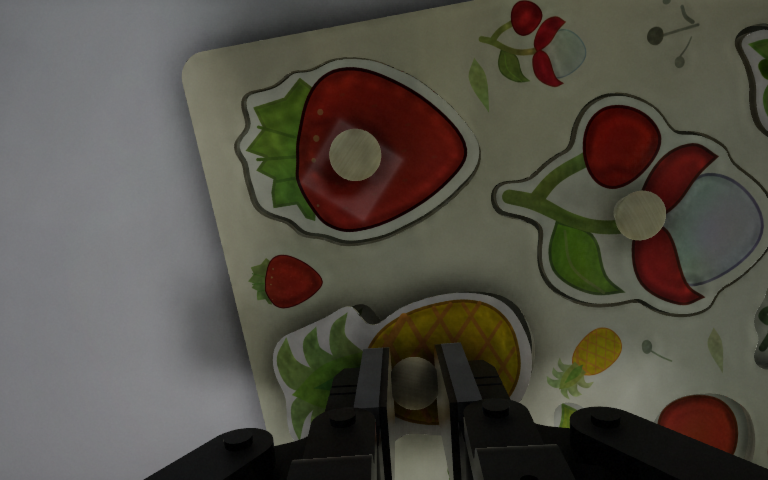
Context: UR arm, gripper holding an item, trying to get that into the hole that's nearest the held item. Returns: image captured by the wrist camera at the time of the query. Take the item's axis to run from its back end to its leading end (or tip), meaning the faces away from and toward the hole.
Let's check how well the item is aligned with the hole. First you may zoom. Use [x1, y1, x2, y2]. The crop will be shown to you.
[240, 20, 700, 480]
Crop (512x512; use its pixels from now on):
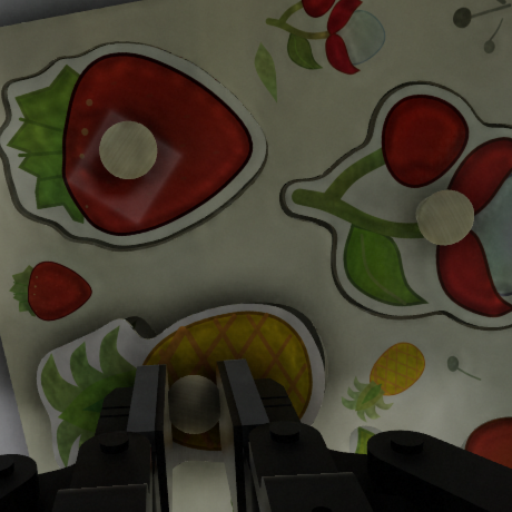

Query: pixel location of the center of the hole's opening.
[193, 385]

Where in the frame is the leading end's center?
[182, 386]

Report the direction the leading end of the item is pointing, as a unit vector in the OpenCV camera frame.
[0.03, 0.09, 1.00]

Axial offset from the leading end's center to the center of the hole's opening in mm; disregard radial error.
8.7 mm

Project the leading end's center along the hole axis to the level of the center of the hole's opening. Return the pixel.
[180, 373]

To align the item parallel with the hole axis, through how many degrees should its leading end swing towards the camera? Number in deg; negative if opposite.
15.9

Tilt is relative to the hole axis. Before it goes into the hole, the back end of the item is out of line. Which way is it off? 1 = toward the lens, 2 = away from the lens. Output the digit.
1

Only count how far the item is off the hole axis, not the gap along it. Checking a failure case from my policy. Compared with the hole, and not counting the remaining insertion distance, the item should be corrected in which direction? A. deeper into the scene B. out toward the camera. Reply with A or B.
A

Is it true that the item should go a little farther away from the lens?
Yes

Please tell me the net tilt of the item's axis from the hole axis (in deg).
15.9 degrees
